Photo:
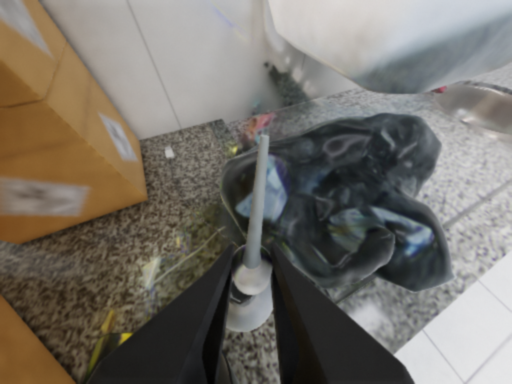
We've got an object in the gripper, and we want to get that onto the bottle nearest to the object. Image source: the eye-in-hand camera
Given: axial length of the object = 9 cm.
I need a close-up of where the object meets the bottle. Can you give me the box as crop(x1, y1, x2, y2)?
crop(210, 200, 320, 310)
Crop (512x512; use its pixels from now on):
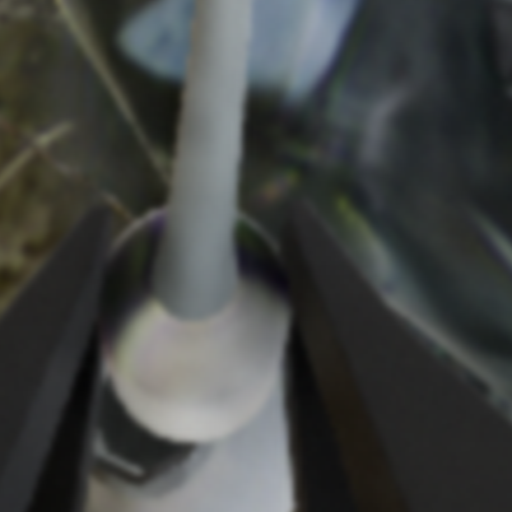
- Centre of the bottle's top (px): (139, 403)
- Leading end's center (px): (194, 342)
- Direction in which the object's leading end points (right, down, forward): [-0.02, 0.70, 0.72]
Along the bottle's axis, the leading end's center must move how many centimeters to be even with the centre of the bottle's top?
Unclear from nearly end-on: about 0.00 to 0.90 cm. A side view would help.
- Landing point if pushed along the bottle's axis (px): (194, 346)
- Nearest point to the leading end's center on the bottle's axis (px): (137, 401)
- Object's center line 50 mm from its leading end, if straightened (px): (189, 271)
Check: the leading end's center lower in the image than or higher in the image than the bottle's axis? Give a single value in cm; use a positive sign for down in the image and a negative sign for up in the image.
-0.73
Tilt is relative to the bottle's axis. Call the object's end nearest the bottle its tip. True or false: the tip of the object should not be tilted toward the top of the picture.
False
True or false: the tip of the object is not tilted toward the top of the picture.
True
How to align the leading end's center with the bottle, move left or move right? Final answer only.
Left
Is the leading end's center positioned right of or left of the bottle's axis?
Right
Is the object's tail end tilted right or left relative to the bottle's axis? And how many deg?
0°
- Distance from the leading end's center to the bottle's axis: 1.07 cm
